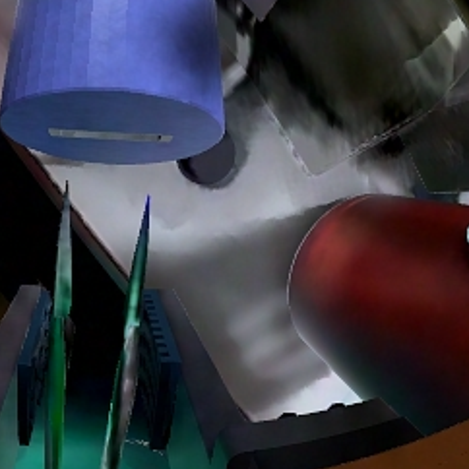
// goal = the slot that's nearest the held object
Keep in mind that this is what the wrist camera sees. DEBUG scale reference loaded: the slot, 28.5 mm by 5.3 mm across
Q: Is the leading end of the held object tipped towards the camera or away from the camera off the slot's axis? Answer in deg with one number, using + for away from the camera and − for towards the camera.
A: -1
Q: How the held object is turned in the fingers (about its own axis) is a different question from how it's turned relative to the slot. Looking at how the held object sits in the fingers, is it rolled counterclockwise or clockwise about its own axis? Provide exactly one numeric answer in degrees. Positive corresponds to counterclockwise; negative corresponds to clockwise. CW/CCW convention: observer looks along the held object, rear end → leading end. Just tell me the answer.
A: -11
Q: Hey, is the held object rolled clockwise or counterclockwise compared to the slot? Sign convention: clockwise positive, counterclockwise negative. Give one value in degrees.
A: 12
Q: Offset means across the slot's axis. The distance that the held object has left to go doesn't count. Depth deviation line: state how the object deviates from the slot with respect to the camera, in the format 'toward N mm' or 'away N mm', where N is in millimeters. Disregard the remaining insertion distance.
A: away 8 mm
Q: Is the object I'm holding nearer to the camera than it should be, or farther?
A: It's farther than it should be.
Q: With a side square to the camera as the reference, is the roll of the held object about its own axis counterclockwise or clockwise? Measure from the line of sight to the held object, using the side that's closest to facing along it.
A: clockwise
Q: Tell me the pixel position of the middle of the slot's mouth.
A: (110, 135)
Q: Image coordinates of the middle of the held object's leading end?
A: (108, 185)
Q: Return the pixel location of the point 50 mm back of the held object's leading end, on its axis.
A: (93, 356)
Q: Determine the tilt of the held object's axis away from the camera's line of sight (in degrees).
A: 78°
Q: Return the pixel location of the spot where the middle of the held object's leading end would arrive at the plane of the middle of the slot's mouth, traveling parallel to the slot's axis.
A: (111, 144)
